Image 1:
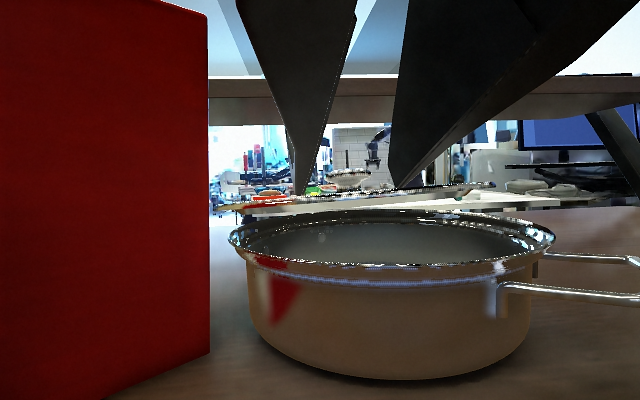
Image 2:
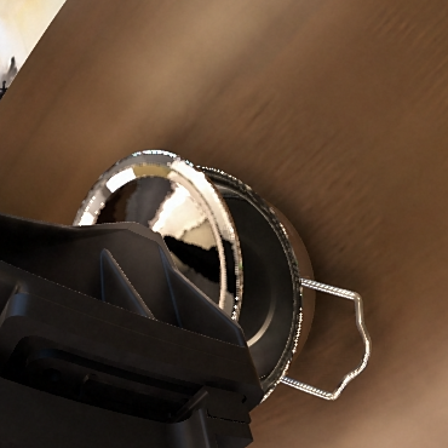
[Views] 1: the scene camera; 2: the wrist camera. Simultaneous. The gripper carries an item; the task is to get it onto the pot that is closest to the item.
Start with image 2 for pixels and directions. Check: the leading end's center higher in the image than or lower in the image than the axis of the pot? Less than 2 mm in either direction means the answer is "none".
higher

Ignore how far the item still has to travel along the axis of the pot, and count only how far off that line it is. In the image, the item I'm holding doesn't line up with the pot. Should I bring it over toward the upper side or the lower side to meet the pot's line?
lower

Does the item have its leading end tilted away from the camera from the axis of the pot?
no

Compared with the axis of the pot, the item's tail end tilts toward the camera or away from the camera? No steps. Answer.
away

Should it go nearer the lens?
Yes

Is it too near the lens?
No

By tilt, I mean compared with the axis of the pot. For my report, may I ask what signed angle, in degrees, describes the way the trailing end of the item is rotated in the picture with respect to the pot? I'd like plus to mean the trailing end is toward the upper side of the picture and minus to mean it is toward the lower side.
+3.3°

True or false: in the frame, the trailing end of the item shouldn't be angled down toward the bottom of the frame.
False

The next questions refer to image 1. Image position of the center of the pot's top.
(378, 225)

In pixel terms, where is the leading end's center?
(349, 204)

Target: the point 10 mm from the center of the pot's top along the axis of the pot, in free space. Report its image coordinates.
(377, 196)

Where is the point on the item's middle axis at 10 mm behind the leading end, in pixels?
(347, 178)

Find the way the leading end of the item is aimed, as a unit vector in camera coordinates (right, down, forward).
[0.08, 1.00, 0.00]

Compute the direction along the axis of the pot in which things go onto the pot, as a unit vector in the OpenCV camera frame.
[0.03, 1.00, 0.08]

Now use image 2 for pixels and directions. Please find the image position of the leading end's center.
(139, 278)

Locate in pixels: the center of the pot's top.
(177, 298)

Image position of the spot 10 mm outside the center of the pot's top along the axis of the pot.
(159, 300)

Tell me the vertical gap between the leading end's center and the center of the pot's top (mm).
6 mm

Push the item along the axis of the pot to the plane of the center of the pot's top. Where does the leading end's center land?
(150, 278)

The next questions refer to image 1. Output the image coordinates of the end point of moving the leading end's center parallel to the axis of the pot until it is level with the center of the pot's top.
(350, 220)

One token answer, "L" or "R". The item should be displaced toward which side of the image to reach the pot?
R
